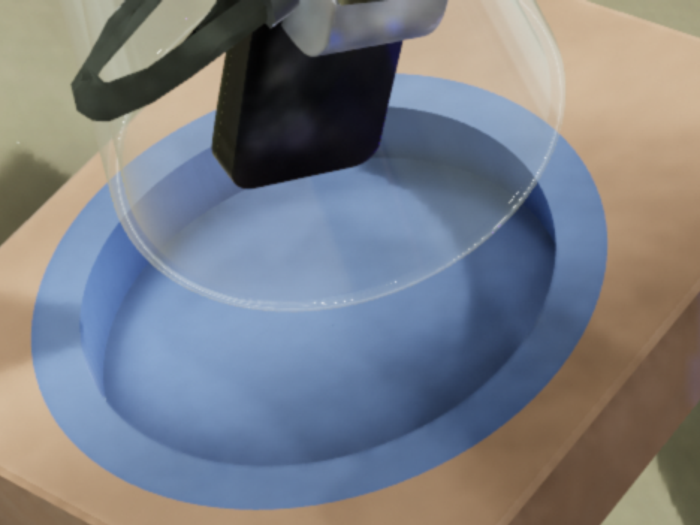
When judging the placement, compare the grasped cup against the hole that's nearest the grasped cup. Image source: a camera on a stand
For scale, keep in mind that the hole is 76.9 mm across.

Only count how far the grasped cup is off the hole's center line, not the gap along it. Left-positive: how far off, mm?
-11 mm
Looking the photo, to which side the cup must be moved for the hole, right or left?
Left
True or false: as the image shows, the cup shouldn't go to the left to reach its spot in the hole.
False
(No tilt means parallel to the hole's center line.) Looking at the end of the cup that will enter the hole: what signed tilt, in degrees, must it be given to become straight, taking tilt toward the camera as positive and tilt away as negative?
6°
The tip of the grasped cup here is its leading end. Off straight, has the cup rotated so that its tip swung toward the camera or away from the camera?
Away from the camera
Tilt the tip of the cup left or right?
Left
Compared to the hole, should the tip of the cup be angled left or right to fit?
Left.
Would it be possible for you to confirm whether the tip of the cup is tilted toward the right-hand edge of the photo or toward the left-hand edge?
It is tilted toward the right-hand edge.
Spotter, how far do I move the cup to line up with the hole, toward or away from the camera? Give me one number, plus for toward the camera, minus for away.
+24 mm
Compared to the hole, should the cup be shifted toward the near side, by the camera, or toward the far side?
Toward the near side, 24 mm.
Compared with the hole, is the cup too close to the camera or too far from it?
Too far
